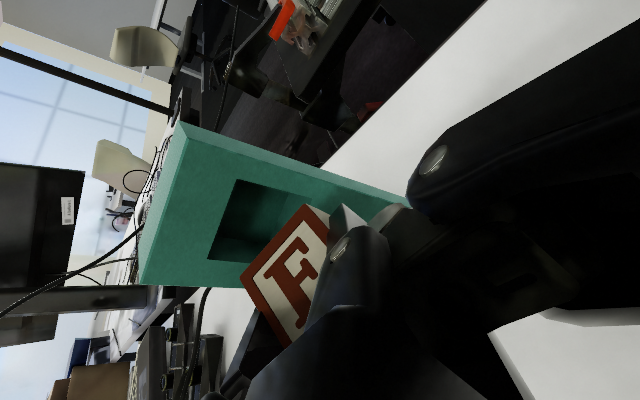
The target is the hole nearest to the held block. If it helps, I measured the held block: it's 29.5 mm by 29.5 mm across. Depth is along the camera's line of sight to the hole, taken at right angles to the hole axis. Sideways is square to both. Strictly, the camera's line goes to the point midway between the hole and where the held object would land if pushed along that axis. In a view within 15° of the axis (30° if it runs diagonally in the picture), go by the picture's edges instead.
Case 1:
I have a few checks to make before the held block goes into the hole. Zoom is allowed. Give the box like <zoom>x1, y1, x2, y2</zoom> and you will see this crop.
<zoom>150, 60, 430, 340</zoom>
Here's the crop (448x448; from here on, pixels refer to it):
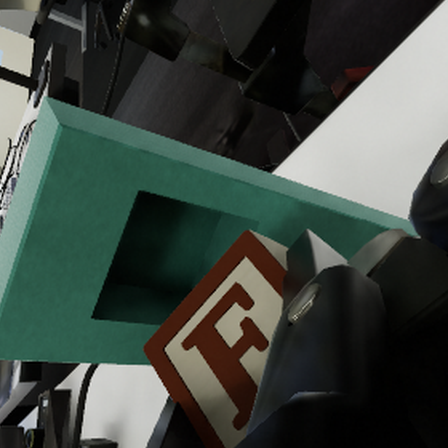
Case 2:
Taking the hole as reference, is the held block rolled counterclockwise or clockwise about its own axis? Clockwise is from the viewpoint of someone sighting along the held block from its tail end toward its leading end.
clockwise
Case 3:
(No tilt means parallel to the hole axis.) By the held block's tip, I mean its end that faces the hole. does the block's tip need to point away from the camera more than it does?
yes
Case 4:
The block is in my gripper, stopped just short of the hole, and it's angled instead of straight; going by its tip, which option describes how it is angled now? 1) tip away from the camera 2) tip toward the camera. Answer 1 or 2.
2
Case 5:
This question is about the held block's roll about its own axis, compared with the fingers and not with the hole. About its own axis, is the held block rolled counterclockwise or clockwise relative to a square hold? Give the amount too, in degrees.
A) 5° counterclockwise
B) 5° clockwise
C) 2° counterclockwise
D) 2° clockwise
D
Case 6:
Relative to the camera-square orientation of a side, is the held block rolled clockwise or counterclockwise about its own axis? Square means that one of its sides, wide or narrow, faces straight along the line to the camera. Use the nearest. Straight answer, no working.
counterclockwise
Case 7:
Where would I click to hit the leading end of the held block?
(237, 299)
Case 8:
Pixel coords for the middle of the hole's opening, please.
(179, 267)
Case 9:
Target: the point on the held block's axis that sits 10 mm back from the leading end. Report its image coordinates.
(266, 336)
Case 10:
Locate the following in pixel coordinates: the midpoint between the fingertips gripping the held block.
(281, 340)
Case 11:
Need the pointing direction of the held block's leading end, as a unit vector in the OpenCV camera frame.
[-0.59, -0.62, 0.52]
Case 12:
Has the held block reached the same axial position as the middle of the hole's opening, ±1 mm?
no
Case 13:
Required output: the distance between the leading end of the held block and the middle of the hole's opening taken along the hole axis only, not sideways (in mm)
18.7 mm
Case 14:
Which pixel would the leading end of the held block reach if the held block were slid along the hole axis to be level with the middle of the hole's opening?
(203, 257)
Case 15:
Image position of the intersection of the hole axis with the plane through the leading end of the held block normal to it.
(210, 312)
